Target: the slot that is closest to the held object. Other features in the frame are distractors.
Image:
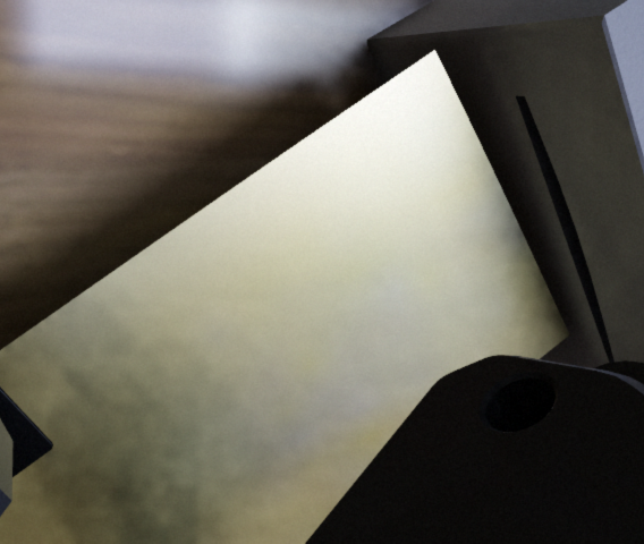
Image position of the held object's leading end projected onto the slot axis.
(563, 277)

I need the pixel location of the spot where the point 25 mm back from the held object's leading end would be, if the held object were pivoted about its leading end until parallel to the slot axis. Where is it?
(427, 264)

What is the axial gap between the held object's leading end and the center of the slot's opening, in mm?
5.8

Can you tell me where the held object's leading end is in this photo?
(509, 205)

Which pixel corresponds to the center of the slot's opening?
(581, 263)

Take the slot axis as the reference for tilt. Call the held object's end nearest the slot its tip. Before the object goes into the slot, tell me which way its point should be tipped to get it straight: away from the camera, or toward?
Away

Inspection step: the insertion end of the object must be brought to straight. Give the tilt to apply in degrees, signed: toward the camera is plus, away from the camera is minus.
-8°

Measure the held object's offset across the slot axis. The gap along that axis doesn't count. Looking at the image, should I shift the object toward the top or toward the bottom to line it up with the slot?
Shift it toward the bottom of the image.

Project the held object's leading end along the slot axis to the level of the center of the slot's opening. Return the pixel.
(528, 192)

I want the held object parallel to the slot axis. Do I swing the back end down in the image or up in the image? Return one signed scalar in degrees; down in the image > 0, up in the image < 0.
-1

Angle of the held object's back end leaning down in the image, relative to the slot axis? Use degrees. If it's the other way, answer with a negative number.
1

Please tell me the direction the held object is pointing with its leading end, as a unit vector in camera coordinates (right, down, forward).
[0.80, -0.59, 0.15]
